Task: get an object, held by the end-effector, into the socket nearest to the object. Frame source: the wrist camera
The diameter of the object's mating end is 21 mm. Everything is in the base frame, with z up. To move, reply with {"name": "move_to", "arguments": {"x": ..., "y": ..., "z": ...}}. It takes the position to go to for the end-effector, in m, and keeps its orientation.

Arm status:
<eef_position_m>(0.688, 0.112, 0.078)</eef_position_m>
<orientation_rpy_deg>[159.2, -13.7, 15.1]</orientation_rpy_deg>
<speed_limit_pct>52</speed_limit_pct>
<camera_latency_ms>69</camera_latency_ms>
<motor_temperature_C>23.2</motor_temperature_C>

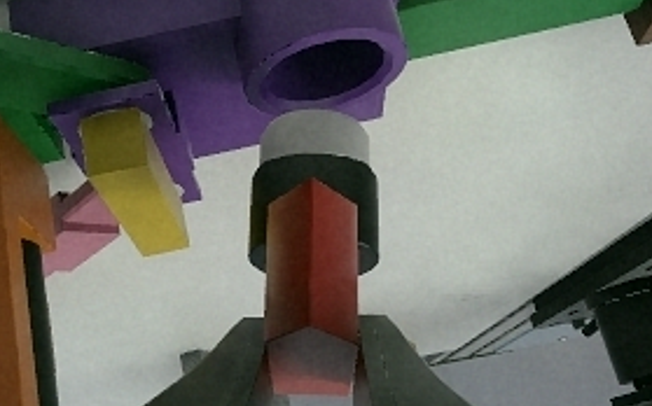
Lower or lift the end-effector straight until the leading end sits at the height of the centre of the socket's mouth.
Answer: {"name": "move_to", "arguments": {"x": 0.688, "y": 0.112, "z": 0.065}}

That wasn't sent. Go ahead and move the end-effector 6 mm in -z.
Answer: {"name": "move_to", "arguments": {"x": 0.688, "y": 0.112, "z": 0.072}}
